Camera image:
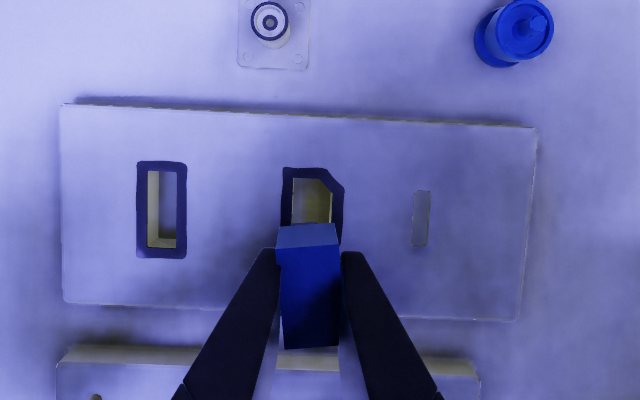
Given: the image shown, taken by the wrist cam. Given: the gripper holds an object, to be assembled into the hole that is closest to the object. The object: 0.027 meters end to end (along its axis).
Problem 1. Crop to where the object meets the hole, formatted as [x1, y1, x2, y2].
[210, 160, 440, 390]
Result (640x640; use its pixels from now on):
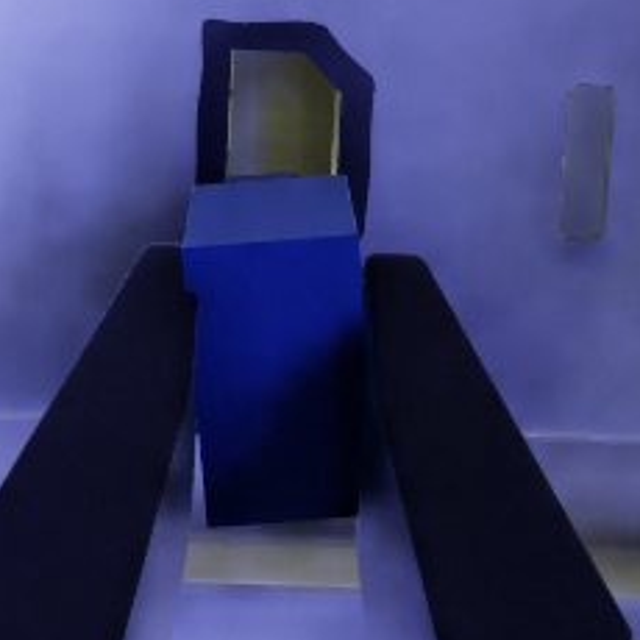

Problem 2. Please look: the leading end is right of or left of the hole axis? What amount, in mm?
Left, 0.5 mm

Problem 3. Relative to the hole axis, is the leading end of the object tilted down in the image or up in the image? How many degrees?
Up, 3.5°

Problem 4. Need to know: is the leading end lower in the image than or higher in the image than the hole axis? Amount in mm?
Lower, 8.7 mm

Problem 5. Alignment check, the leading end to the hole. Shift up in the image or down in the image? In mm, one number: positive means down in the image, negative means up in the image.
-8.7

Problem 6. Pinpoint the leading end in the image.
[277, 264]

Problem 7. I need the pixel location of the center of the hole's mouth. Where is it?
[282, 154]

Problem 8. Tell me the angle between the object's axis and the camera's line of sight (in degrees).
18.0°

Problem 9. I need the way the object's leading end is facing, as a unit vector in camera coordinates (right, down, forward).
[-0.03, -0.21, 0.98]

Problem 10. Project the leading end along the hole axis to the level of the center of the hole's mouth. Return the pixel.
[277, 249]

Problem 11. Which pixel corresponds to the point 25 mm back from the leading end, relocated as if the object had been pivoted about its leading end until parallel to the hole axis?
[279, 354]
